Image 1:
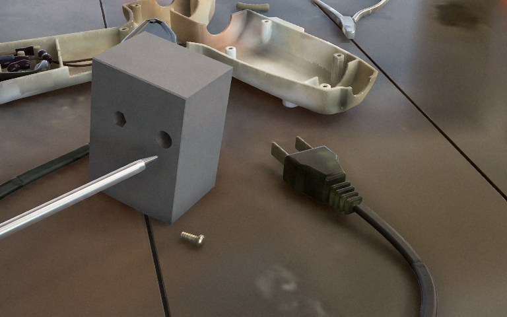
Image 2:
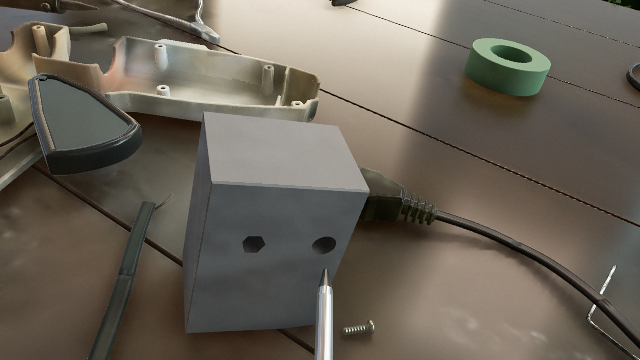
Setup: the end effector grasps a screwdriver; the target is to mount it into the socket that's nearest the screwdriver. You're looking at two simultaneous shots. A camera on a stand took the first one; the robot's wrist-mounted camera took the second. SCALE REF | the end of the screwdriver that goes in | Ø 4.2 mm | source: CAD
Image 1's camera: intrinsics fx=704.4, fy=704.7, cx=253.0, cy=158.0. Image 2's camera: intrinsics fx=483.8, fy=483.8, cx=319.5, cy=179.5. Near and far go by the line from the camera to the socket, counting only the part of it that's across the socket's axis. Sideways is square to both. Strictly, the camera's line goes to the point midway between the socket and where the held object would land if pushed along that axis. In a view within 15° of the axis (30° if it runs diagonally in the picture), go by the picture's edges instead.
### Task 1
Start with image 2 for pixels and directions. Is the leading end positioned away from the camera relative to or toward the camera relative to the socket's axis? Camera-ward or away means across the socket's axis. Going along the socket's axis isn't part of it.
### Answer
away

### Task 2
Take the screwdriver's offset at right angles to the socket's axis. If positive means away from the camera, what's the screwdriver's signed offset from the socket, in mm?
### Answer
+4.8 mm

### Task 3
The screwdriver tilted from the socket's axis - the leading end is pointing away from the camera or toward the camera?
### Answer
away

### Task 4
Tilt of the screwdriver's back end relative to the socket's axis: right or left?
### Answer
left

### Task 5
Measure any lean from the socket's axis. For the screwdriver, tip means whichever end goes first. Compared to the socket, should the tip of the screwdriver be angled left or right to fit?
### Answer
Left.

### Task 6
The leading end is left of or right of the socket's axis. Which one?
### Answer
left
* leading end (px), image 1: (157, 157)
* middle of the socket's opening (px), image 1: (163, 139)
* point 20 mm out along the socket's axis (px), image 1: (128, 164)
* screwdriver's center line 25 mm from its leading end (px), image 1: (98, 185)
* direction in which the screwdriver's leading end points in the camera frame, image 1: [0.69, -0.37, 0.62]
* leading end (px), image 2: (325, 269)
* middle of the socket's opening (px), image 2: (323, 245)
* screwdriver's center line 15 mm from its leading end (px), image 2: (324, 316)
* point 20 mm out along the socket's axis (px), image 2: (344, 305)
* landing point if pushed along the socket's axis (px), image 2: (321, 258)
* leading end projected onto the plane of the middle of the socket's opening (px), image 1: (164, 152)

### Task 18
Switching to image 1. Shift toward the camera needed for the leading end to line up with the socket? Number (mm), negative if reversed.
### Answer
3.4

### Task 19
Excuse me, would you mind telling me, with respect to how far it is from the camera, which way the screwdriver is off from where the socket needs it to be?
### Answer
Too far from the camera
